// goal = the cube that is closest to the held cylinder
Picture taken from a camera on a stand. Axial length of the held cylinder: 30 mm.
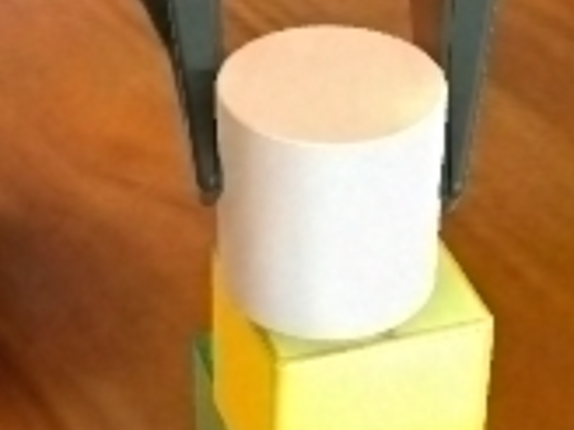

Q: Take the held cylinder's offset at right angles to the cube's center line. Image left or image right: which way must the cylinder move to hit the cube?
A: Image right
